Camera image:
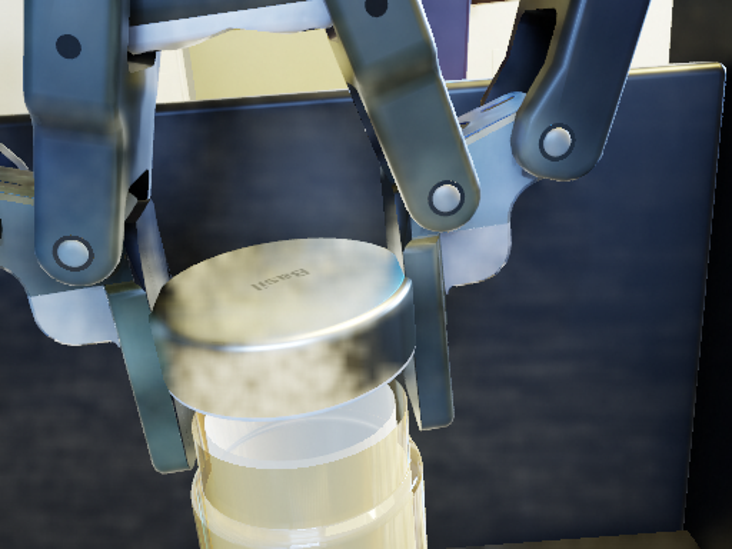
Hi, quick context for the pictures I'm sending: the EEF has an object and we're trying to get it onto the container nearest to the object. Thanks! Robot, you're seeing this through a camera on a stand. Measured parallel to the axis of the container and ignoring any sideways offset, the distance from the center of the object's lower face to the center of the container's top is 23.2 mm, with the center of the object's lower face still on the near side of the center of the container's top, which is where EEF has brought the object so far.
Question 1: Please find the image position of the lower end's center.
x=291, y=348
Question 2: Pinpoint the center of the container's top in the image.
x=306, y=459
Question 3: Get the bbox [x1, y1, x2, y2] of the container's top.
[194, 404, 416, 535]
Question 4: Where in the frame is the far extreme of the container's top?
x=300, y=405
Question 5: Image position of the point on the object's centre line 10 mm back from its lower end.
x=283, y=297
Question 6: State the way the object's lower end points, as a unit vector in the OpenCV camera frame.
[0.10, 0.92, 0.38]
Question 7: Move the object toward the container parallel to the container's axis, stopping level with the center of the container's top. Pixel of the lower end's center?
x=305, y=461
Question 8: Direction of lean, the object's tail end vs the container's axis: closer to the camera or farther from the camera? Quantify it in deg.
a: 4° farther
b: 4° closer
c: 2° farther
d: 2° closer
b
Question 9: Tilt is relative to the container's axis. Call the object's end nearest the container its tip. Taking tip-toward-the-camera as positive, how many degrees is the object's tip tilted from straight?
-4 degrees
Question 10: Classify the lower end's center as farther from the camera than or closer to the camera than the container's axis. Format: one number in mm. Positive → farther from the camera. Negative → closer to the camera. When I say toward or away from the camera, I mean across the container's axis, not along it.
-0.4
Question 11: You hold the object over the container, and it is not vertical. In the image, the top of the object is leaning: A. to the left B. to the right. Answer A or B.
A
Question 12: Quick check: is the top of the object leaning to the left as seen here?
Yes.
